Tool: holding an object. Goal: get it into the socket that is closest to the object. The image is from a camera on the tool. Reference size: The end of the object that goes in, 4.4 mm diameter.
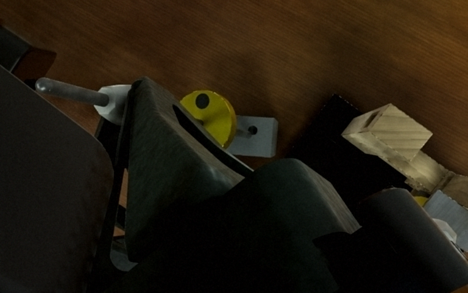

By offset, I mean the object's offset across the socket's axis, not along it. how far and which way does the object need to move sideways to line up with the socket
1 mm right
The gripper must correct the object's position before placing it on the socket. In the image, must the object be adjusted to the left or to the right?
To the right
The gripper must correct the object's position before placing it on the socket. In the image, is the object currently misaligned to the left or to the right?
To the left
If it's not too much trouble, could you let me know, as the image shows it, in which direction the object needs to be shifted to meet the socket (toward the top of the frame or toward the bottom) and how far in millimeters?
Toward the top of the frame, 3 mm
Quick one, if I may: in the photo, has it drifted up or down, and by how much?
Down, 3 mm
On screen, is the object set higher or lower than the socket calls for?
lower
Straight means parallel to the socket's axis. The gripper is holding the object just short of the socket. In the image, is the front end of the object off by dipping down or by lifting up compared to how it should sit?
down
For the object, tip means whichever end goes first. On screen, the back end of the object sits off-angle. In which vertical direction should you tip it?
Down
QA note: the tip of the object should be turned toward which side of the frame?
Left
